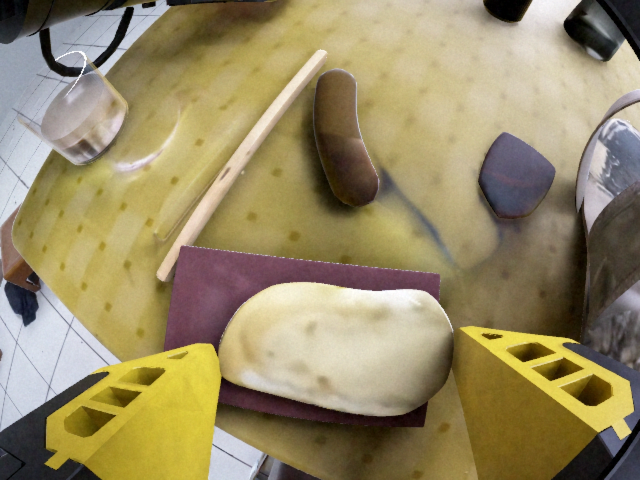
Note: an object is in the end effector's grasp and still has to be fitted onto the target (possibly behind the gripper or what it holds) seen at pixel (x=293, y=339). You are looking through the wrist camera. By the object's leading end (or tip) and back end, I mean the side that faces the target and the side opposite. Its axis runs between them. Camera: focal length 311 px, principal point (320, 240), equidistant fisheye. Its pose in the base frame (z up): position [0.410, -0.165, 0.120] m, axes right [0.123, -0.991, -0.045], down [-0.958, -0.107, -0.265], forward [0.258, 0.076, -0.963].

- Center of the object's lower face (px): (335, 350)
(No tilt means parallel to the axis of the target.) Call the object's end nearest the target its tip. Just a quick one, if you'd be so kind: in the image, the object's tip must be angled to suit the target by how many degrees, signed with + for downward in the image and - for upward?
+8°
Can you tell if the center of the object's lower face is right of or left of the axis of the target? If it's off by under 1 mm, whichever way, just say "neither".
Right
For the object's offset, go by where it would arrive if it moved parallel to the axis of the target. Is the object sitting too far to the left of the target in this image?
No
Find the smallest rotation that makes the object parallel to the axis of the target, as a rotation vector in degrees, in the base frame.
[-2, 8, 0]
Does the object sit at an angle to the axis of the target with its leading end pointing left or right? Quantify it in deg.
1° left
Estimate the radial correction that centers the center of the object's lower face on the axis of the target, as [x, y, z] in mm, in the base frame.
[1.5, 14.7, 0.0]
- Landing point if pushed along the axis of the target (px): (335, 348)
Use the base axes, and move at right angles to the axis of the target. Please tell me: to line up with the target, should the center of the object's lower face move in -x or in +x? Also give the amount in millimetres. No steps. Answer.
1.5 mm +x
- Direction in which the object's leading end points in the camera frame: [0.03, 0.13, 0.99]
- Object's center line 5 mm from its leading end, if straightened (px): (335, 351)
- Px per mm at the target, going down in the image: 2.9
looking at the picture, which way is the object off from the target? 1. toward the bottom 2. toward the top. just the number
1
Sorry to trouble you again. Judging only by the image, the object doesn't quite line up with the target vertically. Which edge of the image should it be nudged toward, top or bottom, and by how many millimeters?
Top, 3.3 mm
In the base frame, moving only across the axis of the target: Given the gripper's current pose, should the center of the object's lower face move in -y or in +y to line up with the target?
+y
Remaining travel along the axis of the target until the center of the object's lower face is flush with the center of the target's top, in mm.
Unclear when looking along the axis: about 0 to 8 mm. A side view would settle it.
